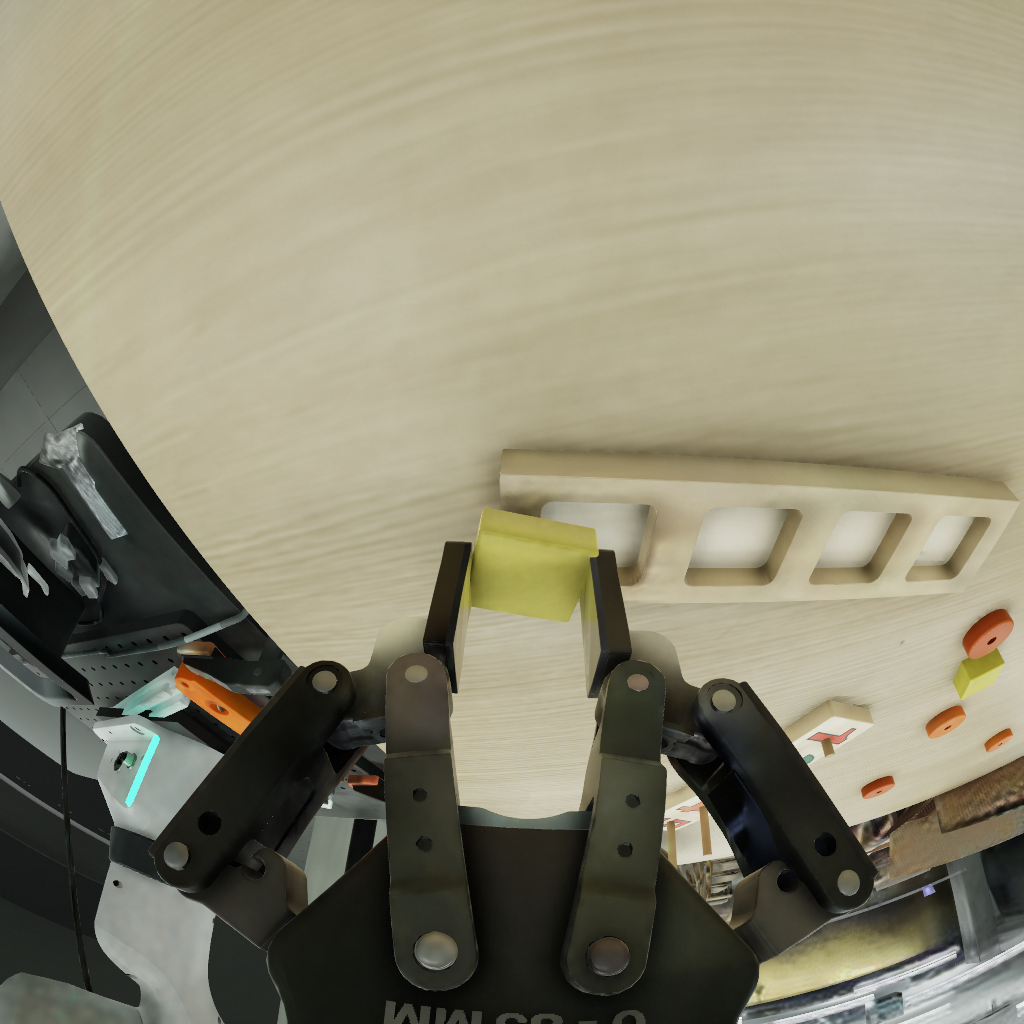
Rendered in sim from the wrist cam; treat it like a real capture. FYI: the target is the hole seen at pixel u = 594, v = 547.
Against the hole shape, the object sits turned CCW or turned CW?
CW
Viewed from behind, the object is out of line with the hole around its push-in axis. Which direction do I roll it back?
Counterclockwise
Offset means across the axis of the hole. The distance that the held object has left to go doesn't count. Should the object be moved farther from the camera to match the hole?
Yes
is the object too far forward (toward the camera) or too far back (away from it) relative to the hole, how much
too far forward, 9.6 mm
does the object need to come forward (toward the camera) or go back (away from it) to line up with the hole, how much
back, 9.6 mm
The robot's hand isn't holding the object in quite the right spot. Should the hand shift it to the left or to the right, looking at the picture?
It should shift it to the right.
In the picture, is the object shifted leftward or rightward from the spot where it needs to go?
It's shifted leftward.
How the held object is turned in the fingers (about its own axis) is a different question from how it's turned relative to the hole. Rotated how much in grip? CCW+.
-10°
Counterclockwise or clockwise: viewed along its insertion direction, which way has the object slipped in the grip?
It has slipped clockwise in the grip.
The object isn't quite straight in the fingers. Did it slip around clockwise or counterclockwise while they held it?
It slipped around clockwise, 10 degrees.
